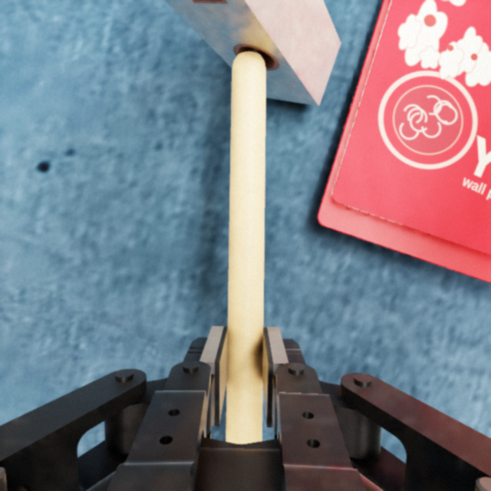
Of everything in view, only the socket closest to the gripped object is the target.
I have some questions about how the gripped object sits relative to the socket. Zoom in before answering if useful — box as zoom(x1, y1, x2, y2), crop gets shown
zoom(140, 0, 360, 220)
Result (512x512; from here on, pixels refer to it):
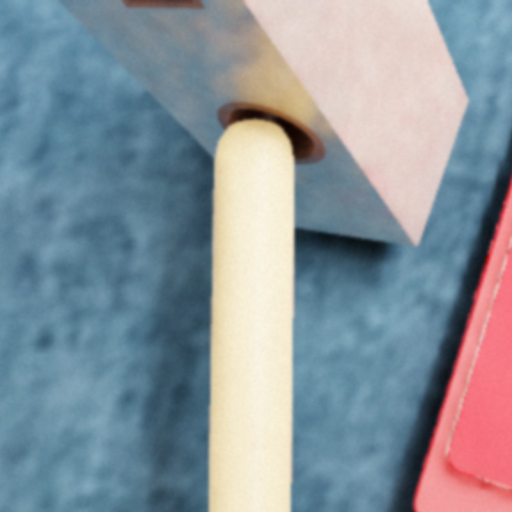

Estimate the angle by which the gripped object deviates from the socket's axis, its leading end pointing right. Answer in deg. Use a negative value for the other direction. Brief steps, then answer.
Leading end at (254, 124)
50 mm back along its center line: (251, 433)
If it were straight, that would be at (159, 417)
The difference has a component of 91.5 px right
At about 5.91 px/mm, that's 91.5 / 5.91 = 15.5 mm
Its back end leans asin(15.5 / 50) = 18° that way, so its leading end points left
So: -18

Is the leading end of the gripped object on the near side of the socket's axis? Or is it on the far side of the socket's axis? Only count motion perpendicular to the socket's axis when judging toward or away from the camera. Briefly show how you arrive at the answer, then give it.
Leading end at (254, 124), socket at (271, 134)
Gap along the axis ≈ 0.8 mm
Pushed straight in, it lands at (256, 119)
Its miss has a component of 8.8 px to the near side
Scale that way ≈ 2.48 px/mm
Offset = 8.8 / 2.48 = 3.5 mm
So: Near side

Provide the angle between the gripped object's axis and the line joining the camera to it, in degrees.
68 degrees

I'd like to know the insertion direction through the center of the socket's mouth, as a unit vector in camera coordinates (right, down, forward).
[0.32, -0.94, -0.09]

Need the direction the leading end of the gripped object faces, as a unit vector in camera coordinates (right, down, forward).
[0.01, -0.99, -0.11]
